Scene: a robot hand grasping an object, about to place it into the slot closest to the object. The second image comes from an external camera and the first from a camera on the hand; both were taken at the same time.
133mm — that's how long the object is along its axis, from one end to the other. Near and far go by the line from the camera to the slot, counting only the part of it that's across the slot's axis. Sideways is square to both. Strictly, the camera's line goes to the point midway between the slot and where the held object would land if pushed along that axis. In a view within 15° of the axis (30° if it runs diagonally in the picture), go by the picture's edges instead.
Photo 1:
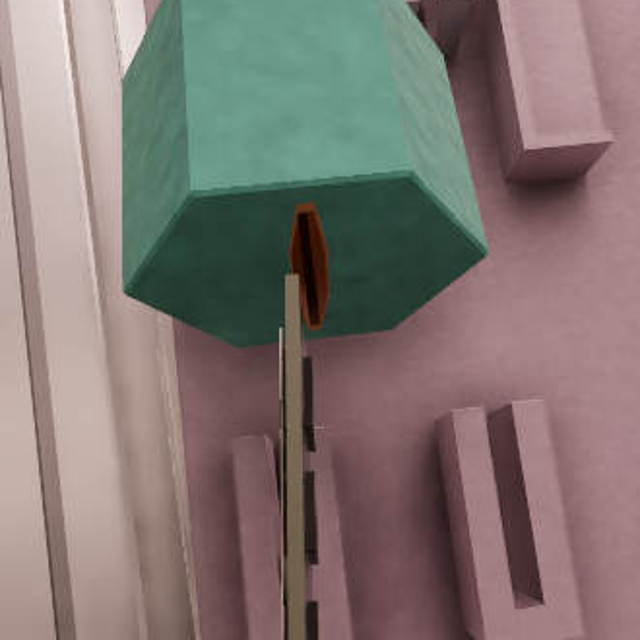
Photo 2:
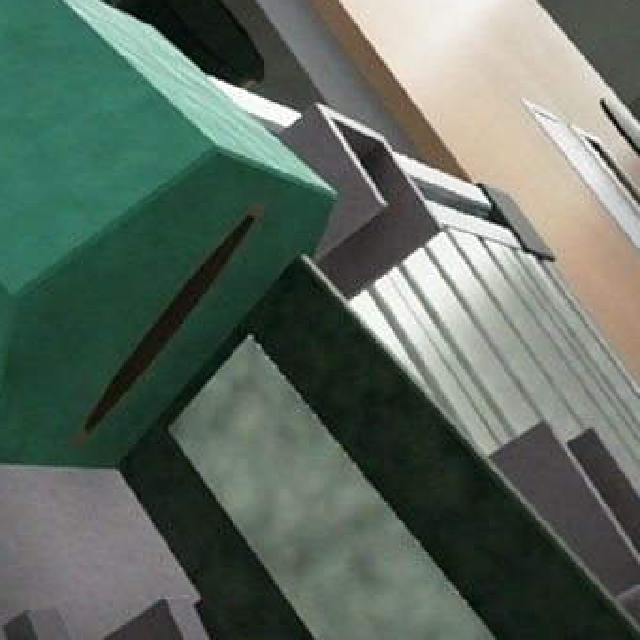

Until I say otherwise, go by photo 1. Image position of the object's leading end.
(298, 327)
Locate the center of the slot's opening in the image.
(310, 275)
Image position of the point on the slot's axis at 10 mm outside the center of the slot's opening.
(318, 341)
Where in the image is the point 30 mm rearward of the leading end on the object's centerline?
(302, 566)
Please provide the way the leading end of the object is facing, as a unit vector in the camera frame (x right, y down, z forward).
[-0.06, -0.91, 0.42]
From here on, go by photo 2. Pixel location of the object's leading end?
(208, 364)
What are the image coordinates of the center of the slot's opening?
(164, 328)
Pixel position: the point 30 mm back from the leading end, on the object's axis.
(380, 590)
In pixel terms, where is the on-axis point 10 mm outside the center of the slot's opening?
(218, 389)
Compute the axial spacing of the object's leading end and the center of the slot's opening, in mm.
8.5 mm
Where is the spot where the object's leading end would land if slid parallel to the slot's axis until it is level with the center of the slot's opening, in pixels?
(162, 313)
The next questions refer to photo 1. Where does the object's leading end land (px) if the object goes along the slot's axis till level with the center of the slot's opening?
(292, 270)
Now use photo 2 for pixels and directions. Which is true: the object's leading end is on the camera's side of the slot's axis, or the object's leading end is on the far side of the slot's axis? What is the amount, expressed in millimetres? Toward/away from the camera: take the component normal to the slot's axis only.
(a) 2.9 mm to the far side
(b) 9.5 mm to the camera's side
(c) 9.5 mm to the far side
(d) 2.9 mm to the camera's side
d
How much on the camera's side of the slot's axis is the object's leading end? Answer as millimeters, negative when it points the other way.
2.9
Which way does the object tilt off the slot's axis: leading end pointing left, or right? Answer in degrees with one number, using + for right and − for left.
4
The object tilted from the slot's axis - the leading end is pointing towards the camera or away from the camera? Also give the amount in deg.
away, 4°
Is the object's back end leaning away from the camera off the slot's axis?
no
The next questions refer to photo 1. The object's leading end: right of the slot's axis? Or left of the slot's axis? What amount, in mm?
left, 2.4 mm
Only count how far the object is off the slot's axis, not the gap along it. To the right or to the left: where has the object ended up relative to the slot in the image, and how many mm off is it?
To the left, 2.4 mm
